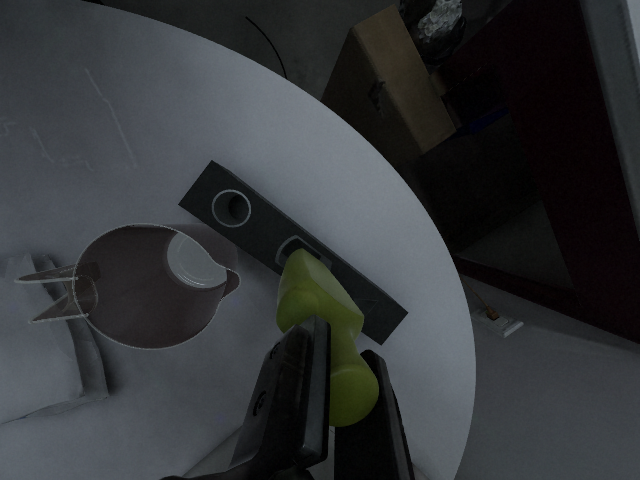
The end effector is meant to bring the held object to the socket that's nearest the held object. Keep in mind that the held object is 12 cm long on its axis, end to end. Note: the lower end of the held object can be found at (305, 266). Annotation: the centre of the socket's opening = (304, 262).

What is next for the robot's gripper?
Tilt the held object's tail end 3 deg toward the camera, pivoting on its leading end. Move the held object 4 mm toward the camera. Then guide it straight in.
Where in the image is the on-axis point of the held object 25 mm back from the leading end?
(308, 277)
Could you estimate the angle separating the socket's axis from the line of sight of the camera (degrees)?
16
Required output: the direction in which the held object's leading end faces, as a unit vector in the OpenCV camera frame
[-0.17, -0.20, 0.96]
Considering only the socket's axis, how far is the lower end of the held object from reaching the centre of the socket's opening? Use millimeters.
Can't tell exactly at this size: roughly 0 to 7 mm. A closer look would settle it.
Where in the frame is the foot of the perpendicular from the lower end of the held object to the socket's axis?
(304, 262)
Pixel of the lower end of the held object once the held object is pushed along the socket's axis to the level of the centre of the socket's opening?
(305, 266)
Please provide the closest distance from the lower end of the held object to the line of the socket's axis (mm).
4
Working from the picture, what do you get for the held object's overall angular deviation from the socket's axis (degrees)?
3
